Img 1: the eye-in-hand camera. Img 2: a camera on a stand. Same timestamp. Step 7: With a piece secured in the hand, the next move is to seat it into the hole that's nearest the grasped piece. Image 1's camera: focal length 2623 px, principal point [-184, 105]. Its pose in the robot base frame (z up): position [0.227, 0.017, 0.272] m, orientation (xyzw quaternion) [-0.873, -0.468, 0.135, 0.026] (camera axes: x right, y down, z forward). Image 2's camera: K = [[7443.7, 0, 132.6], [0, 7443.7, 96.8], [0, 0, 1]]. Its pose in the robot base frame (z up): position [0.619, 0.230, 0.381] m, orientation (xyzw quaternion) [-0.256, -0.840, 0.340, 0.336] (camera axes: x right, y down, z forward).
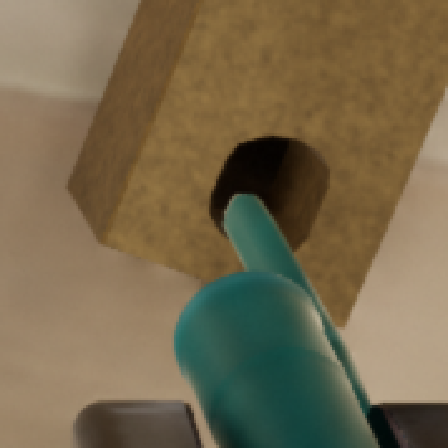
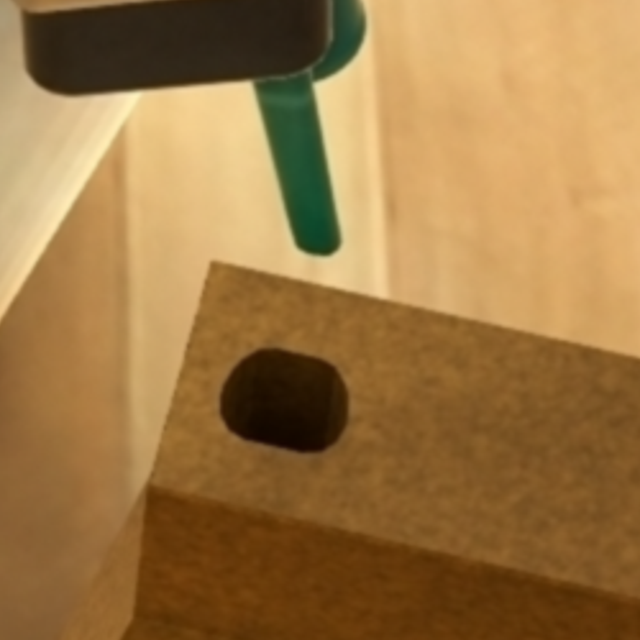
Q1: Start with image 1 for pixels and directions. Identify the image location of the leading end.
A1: [239, 208]

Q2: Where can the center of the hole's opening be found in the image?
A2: [268, 194]

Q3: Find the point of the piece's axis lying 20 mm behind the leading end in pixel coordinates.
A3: [301, 335]

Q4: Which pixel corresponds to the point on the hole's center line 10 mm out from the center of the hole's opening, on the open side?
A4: [297, 227]

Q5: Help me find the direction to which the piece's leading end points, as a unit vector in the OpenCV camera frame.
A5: [-0.06, -0.40, 0.92]

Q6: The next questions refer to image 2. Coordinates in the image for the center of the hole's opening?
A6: [286, 399]

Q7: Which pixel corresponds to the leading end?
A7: [320, 248]

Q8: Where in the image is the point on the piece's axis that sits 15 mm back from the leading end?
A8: [297, 142]

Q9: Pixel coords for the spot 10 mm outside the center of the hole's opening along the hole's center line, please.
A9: [295, 328]

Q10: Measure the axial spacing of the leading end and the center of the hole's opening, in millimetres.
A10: 12.8 mm

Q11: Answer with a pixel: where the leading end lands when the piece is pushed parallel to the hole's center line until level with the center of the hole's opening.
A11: [307, 341]

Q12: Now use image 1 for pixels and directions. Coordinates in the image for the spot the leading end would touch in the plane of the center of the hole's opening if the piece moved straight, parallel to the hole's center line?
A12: [206, 167]

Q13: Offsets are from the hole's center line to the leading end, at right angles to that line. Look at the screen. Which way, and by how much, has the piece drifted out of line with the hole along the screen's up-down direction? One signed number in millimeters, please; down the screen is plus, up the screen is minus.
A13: -2.4 mm

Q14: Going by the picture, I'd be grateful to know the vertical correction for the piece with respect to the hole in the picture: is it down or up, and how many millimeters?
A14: Down, 2.4 mm

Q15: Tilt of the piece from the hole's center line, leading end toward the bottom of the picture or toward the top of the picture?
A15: up

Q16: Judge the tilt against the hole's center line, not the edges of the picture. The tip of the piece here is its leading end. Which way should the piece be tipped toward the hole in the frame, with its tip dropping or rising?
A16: dropping

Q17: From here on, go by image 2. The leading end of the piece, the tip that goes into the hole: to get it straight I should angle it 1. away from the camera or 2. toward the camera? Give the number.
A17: 2

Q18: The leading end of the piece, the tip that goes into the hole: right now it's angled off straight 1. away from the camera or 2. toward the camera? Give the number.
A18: 1

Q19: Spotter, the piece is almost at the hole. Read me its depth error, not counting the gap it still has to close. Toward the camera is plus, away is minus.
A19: -5.5 mm

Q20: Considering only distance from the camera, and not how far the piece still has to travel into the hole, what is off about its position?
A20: It is too far from the camera
